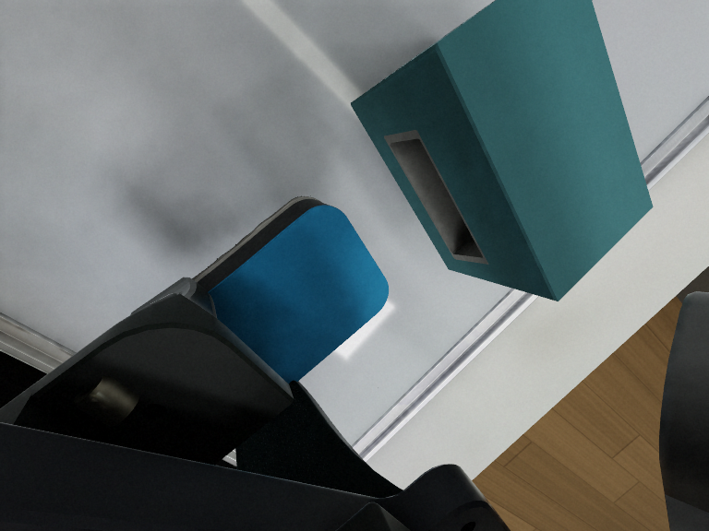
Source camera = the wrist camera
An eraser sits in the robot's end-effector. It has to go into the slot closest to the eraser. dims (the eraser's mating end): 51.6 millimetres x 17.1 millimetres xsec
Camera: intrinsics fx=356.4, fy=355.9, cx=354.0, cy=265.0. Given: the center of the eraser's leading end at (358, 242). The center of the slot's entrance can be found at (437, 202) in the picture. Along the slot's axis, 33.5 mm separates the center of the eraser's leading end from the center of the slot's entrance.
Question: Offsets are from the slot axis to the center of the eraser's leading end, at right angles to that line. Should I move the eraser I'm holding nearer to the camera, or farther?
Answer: I should move it nearer.
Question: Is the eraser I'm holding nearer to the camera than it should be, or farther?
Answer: It's farther than it should be.
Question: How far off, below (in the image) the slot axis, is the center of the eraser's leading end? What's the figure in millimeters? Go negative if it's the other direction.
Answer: -7.3
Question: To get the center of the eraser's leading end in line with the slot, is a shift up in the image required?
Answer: No
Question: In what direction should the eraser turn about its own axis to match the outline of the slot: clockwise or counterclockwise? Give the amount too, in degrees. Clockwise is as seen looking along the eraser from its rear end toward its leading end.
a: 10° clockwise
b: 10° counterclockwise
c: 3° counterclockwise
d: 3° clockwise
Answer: b
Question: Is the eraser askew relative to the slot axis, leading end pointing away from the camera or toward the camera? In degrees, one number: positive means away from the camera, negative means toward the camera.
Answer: -1
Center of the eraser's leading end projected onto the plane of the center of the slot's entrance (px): (423, 189)
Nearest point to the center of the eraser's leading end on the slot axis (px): (371, 257)
